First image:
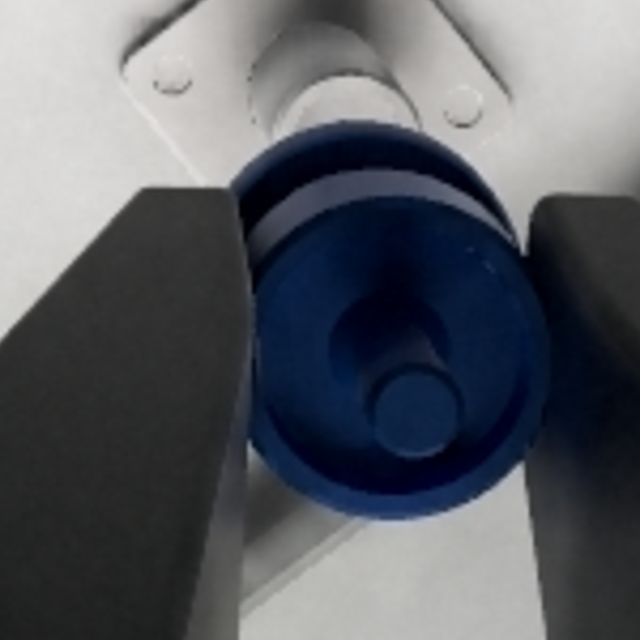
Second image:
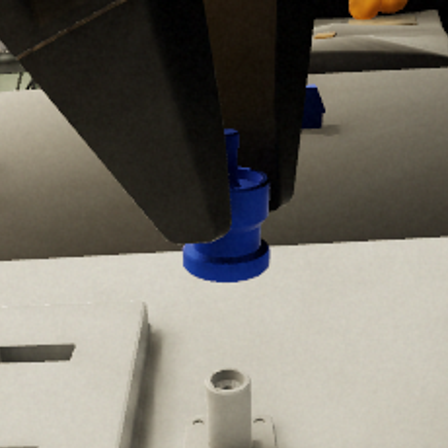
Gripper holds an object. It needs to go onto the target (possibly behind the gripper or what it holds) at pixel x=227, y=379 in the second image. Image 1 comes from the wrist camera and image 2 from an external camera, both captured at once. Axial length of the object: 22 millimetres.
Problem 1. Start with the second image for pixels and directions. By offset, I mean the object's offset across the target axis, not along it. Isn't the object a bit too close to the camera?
No
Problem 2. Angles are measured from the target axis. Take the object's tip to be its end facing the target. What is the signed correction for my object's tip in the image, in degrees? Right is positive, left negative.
2°
